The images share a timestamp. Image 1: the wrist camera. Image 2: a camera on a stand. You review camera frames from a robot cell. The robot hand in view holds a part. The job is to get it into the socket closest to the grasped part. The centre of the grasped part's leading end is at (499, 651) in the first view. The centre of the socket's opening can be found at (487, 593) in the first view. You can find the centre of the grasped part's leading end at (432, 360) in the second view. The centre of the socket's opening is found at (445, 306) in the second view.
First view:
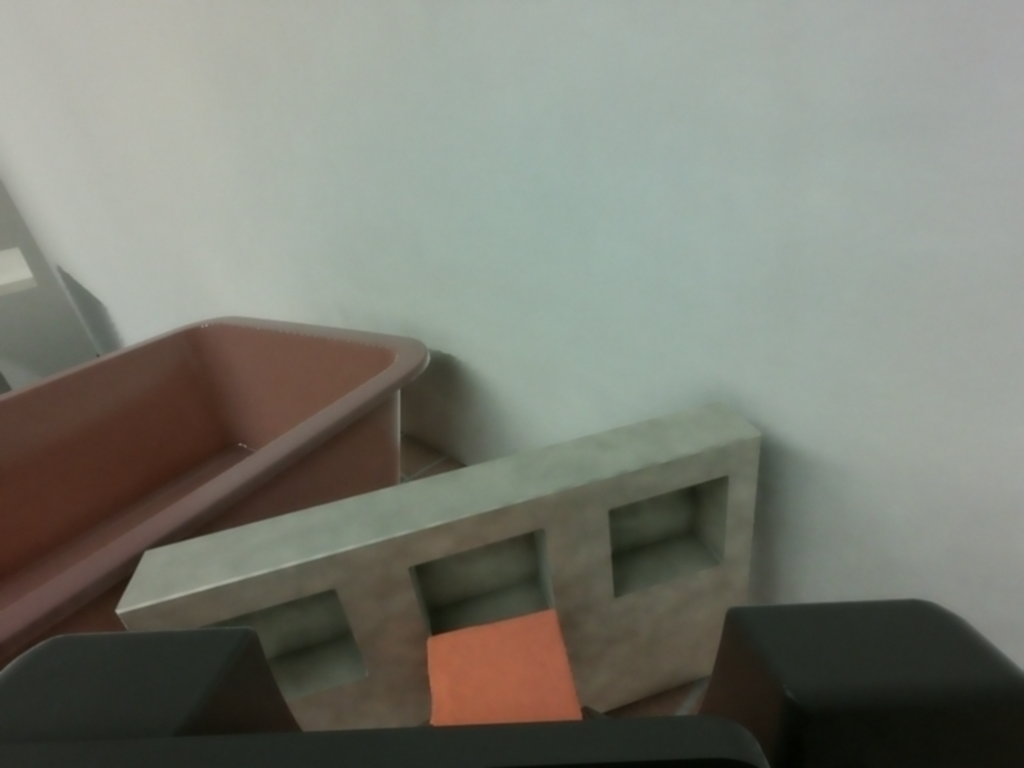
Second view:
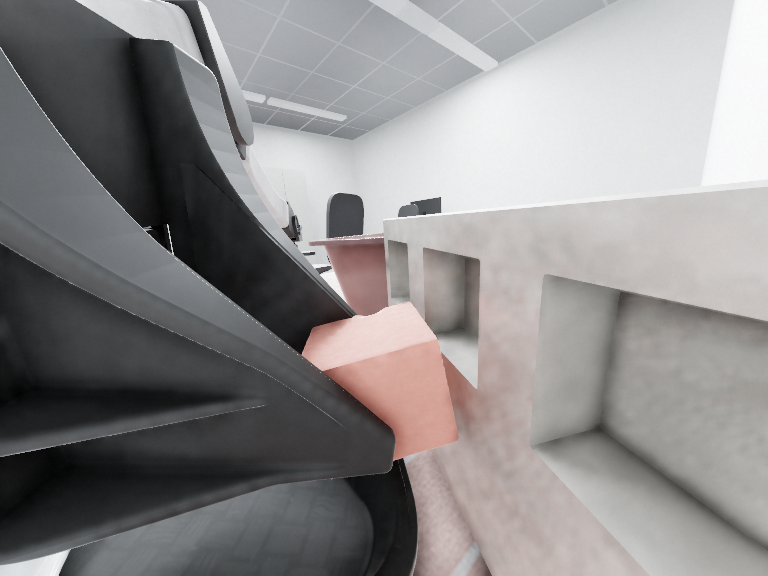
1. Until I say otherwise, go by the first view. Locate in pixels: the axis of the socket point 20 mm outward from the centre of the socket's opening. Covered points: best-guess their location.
(505, 657)
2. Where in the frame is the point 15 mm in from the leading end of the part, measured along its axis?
(508, 709)
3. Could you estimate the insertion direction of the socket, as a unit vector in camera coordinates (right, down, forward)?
[-0.25, -0.41, 0.88]
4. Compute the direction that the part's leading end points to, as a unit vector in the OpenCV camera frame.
[-0.16, -0.57, 0.80]
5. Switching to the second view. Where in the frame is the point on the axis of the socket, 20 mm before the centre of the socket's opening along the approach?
(380, 316)
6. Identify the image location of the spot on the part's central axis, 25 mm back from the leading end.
(355, 382)
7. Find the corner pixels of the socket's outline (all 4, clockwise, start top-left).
(422, 246), (480, 259), (477, 390), (425, 334)
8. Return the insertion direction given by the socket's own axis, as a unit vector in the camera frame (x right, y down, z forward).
[0.97, -0.12, 0.19]
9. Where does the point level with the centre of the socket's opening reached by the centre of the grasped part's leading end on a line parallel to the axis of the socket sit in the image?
(445, 358)
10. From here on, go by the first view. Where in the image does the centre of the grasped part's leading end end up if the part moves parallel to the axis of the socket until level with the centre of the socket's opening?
(495, 637)
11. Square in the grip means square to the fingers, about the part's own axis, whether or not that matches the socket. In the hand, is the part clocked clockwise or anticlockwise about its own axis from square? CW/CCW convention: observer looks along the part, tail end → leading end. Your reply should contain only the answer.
Anticlockwise
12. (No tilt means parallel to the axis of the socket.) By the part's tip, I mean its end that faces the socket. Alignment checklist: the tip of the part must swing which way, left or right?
left
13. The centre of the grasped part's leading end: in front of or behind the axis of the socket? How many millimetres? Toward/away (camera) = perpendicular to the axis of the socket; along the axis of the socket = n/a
Behind, 17 mm
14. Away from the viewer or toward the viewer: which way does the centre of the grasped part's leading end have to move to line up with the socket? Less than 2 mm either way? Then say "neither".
Toward
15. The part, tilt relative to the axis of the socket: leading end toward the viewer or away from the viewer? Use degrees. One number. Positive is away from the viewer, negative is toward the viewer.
-10
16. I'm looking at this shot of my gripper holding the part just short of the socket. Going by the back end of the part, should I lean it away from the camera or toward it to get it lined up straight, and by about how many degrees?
Toward the camera, 10°
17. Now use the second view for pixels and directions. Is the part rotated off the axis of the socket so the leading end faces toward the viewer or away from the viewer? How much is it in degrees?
Toward, 10°
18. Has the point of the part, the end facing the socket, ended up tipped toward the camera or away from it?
Toward the camera
